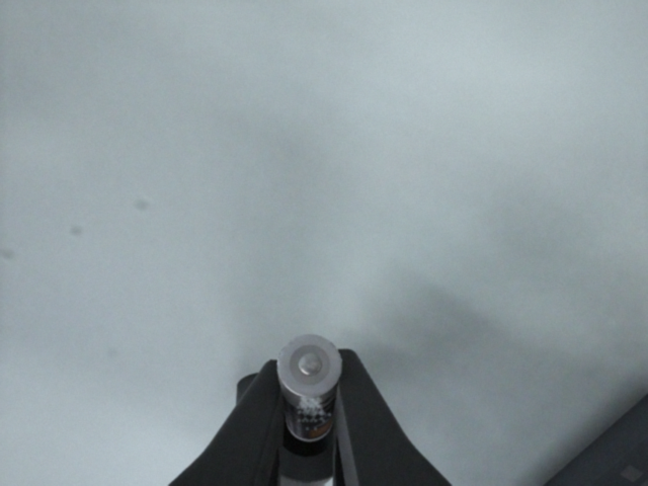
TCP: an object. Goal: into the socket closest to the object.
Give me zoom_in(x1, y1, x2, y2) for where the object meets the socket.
zoom_in(230, 316, 400, 486)
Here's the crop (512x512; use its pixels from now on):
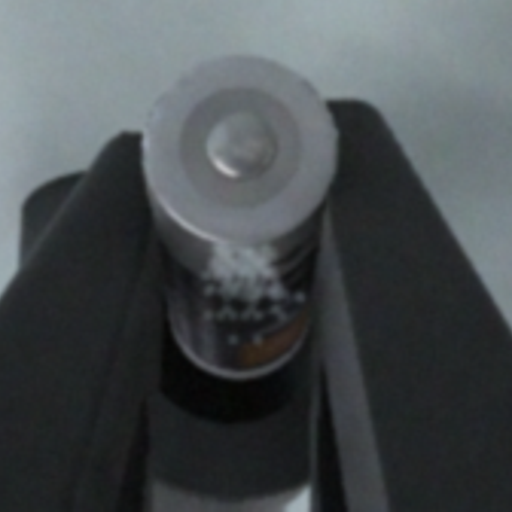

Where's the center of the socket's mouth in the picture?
(229, 319)

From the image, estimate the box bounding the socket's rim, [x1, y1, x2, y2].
[129, 221, 326, 423]

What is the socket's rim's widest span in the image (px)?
206

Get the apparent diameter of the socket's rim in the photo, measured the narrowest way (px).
194

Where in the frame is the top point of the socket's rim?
(230, 220)

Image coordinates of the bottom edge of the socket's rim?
(227, 423)

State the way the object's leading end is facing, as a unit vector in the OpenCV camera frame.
[-0.02, 0.45, 0.89]

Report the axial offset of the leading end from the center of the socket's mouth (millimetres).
2.7

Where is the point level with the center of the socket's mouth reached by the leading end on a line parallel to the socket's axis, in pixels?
(233, 317)

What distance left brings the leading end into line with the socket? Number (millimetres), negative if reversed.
0.3

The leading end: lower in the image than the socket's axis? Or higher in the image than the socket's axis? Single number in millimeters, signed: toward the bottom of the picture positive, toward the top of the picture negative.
-0.1

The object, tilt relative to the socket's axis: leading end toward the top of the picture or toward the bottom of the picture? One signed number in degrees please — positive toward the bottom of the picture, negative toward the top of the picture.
-5

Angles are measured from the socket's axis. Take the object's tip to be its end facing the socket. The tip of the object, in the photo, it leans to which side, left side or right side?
right

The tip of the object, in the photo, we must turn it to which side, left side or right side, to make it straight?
left

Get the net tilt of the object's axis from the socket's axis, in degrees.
12
